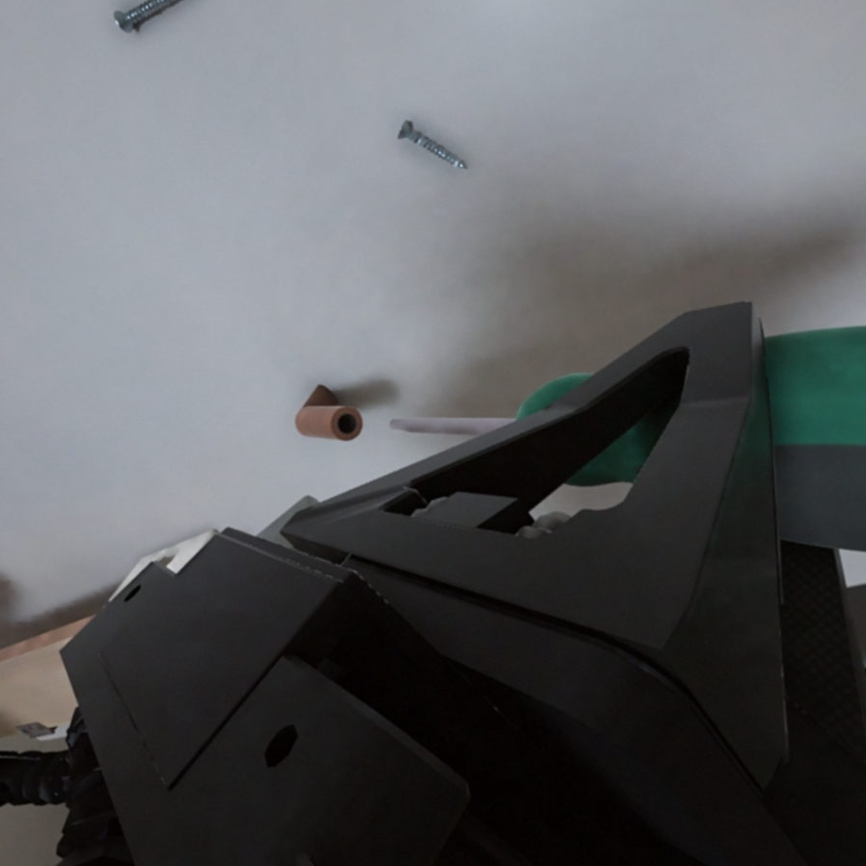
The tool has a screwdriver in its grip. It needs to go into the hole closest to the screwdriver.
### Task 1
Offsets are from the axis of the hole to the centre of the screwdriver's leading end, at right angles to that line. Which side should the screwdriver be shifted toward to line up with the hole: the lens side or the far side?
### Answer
the far side

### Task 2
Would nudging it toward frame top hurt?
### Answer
Yes

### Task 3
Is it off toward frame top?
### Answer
Yes
